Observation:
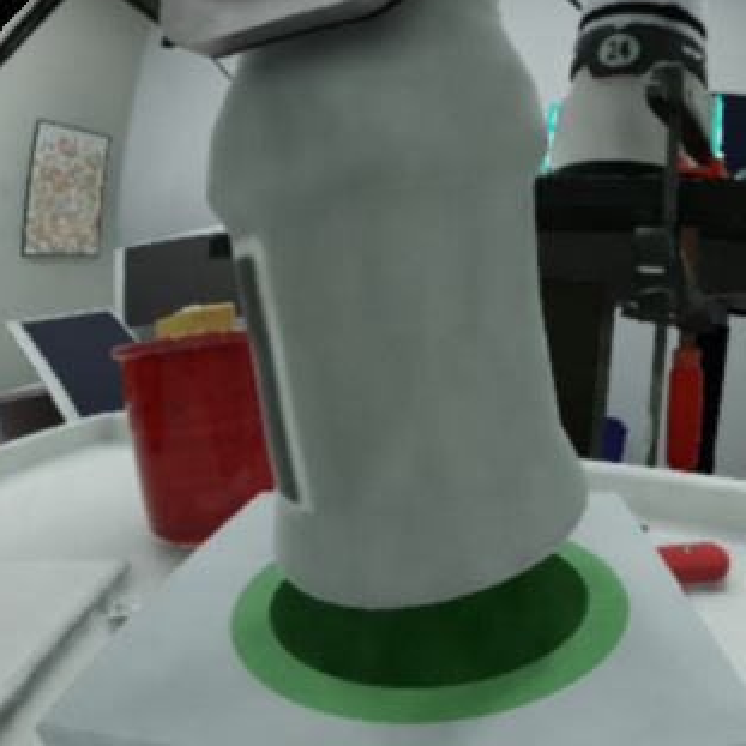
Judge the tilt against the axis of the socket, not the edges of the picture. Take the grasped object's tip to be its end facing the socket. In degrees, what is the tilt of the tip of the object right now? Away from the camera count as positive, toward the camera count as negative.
+8°
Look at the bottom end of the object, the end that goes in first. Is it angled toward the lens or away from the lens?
away
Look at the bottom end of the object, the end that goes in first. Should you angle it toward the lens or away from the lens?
toward
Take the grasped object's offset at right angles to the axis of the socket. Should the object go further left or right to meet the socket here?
left
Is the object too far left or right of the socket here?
right
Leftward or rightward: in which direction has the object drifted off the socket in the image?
Rightward
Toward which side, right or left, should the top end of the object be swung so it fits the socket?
right
